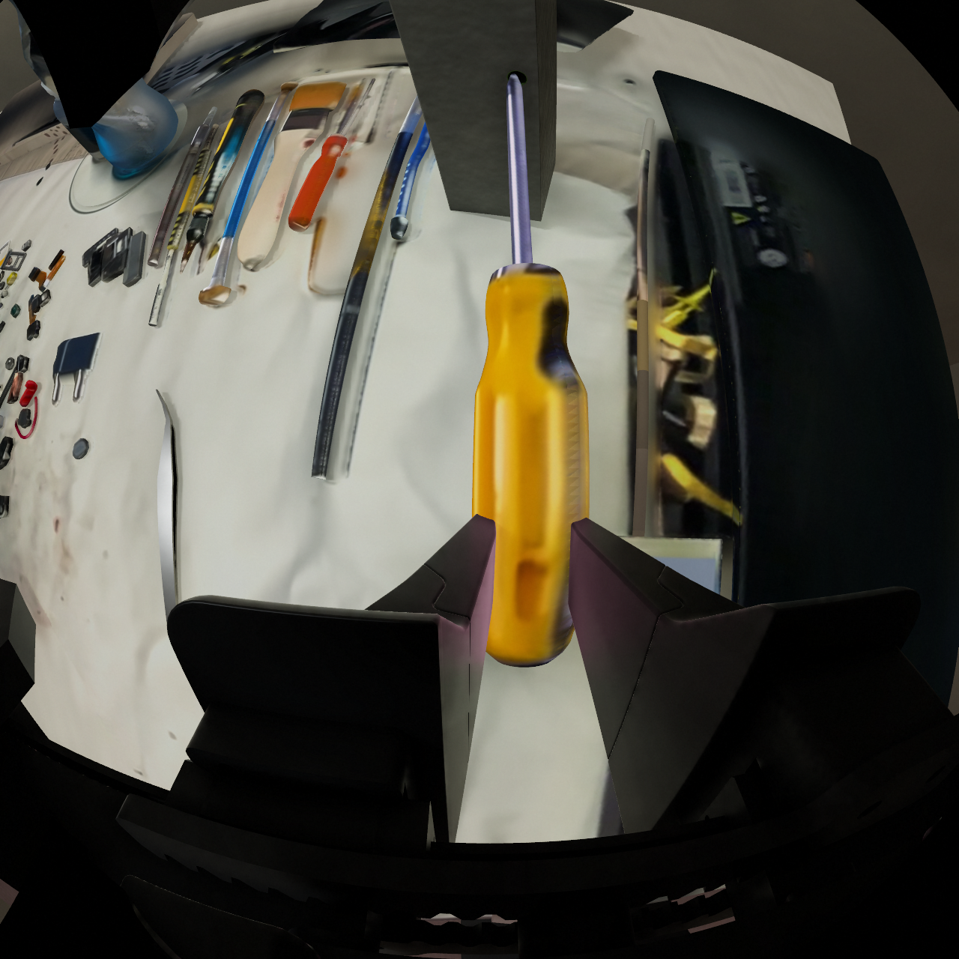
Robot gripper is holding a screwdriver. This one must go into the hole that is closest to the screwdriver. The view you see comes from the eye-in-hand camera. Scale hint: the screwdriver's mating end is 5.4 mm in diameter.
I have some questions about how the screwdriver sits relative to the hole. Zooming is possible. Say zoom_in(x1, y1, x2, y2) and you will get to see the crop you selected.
zoom_in(460, 20, 580, 140)
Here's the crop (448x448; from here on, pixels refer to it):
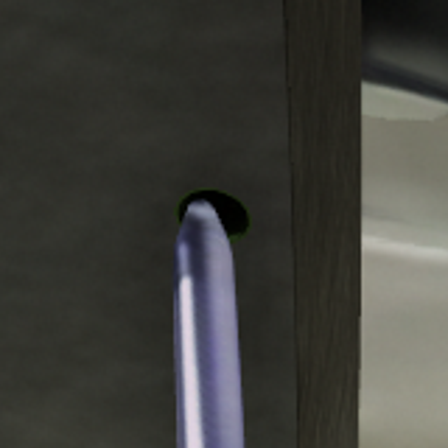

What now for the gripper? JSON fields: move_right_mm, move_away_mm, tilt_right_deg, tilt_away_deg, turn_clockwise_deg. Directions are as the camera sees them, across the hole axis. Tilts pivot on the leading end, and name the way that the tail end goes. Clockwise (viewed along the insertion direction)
{"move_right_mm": 1.4, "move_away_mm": 4.4, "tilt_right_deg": -14, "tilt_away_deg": -2, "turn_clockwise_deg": 0}

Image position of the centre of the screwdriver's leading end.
(200, 208)

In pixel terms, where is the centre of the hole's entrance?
(213, 216)

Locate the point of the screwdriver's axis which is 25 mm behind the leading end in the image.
(209, 387)

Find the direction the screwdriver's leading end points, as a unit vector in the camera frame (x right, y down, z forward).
[0.00, -1.00, 0.00]

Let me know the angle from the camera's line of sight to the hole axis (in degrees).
36°

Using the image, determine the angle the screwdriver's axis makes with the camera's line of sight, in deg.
40°

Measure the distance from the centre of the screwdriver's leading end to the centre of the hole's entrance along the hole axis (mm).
5.3 mm

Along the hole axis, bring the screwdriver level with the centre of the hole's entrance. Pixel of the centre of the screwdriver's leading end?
(212, 180)
